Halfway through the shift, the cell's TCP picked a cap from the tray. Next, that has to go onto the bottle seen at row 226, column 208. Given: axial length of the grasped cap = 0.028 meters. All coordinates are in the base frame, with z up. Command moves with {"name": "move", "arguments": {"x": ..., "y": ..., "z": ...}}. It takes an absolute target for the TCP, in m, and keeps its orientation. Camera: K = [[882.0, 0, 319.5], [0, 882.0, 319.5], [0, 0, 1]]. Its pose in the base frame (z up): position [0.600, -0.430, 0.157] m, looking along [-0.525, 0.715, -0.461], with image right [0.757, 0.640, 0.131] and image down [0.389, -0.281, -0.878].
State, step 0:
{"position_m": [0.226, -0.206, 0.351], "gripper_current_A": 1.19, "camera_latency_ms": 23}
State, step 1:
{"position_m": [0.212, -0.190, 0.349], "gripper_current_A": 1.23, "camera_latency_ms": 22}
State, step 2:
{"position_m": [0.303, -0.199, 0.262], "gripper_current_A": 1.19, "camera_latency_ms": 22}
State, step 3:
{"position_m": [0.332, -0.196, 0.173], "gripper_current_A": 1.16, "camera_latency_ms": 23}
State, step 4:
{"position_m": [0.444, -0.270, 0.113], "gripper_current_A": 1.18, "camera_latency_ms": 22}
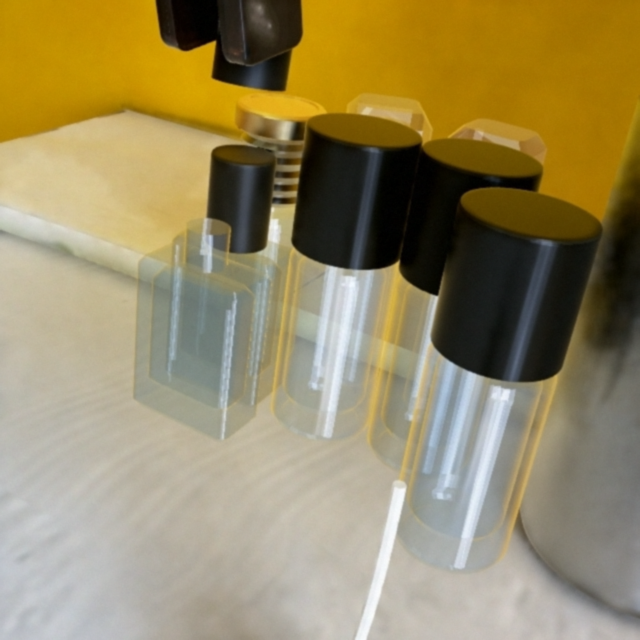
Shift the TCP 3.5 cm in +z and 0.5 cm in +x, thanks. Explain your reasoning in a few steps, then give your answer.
Now at [0.444, -0.270, 0.113]
Move by [0.005, 0.000, 0.035]
x: 0.444 + 0.005 = 0.449
y: -0.270 + 0.000 = -0.270
z: 0.113 + 0.035 = 0.148
Final answer: {"name": "move", "arguments": {"x": 0.449, "y": -0.270, "z": 0.148}}

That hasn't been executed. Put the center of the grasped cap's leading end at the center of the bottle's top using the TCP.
{"name": "move", "arguments": {"x": 0.436, "y": -0.272, "z": 0.071}}
